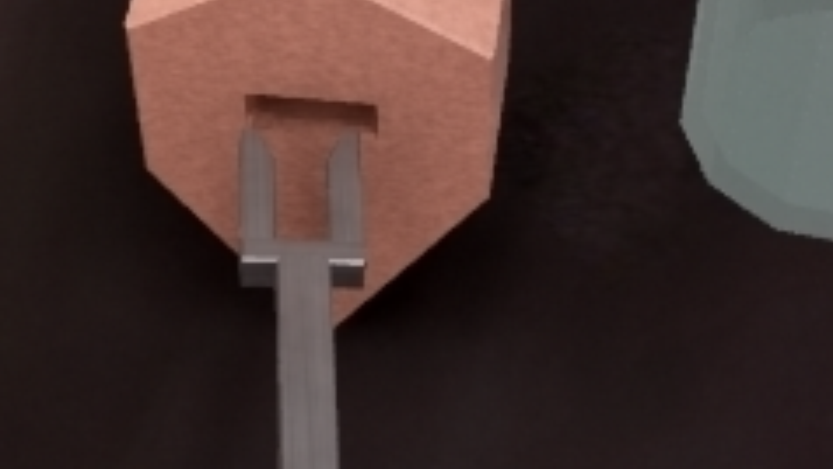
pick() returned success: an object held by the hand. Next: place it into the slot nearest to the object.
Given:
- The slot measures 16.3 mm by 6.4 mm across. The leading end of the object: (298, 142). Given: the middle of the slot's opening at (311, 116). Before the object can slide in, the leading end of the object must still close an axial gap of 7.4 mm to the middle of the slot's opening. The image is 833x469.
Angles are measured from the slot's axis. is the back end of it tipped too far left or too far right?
right
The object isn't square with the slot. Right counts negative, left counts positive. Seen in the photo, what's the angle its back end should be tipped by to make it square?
9°
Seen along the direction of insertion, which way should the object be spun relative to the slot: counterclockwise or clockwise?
It should be spun counterclockwise.
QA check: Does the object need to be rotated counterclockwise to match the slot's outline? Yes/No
Yes
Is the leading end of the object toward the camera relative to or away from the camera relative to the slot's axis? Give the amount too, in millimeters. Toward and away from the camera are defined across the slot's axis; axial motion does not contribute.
Toward, 3 mm
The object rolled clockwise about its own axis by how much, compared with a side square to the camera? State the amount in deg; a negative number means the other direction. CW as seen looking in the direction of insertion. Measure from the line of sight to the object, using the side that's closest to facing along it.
5
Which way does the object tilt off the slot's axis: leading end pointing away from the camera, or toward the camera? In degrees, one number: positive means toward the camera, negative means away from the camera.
-8
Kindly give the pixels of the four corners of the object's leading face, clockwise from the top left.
(240, 127), (359, 131), (356, 156), (239, 153)
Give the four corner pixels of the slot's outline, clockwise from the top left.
(243, 93), (377, 104), (378, 140), (247, 129)
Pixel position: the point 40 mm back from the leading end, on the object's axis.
(306, 394)
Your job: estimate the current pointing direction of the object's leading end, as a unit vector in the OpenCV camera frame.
[-0.03, -0.73, 0.68]
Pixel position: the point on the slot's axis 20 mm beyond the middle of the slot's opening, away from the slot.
(285, 242)
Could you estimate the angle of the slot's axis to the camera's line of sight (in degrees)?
48°
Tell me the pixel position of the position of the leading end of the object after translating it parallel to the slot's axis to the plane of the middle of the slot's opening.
(308, 96)
